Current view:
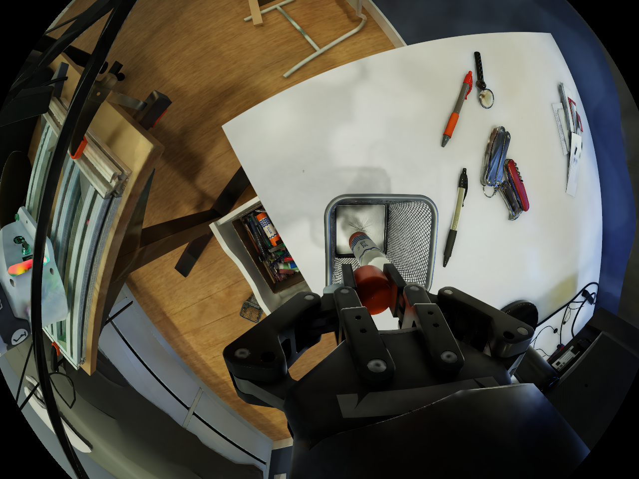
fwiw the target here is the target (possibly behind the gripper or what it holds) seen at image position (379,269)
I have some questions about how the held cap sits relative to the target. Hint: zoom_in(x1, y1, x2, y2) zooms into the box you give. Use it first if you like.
zoom_in(290, 190, 420, 320)
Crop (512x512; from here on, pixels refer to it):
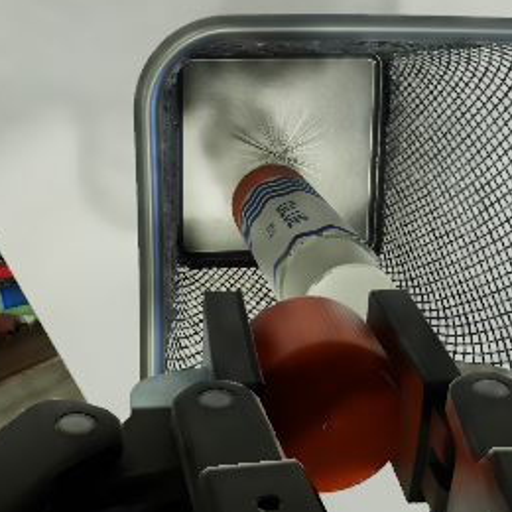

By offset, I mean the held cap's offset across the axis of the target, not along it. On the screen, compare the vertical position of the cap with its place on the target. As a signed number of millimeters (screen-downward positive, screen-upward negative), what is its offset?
-5 mm

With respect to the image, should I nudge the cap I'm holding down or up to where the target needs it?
down

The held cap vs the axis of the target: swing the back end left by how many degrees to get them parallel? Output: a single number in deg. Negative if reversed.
-2.9

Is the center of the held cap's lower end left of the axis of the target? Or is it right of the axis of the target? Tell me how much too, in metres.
Left, 0.019 m

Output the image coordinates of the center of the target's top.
[351, 313]

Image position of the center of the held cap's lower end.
[304, 366]

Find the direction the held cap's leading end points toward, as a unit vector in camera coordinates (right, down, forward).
[0.03, -0.20, 0.98]

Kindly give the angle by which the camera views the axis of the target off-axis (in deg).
26.0°

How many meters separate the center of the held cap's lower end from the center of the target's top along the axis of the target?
0.038 m

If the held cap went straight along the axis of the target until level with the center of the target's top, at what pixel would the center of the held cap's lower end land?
[268, 295]

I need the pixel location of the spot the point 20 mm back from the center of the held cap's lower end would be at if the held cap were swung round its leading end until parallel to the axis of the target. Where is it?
[330, 416]

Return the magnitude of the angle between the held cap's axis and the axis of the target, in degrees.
3.7°
